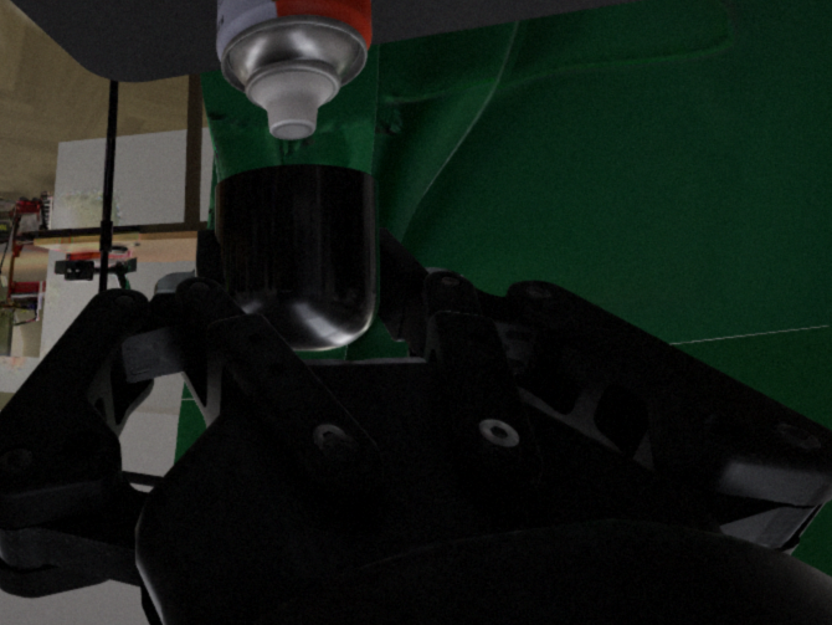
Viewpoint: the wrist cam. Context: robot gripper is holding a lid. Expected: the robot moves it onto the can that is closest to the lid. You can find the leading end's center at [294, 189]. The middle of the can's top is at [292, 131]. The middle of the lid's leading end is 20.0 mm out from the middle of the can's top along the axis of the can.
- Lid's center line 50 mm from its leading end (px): [295, 340]

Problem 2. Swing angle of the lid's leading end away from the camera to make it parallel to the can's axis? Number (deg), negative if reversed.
0
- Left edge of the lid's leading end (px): [215, 192]
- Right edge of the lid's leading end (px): [377, 187]
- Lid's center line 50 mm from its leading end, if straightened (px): [294, 340]

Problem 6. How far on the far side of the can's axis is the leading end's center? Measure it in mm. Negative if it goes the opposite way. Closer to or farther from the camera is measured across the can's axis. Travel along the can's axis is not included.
2
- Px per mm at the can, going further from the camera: 1.2
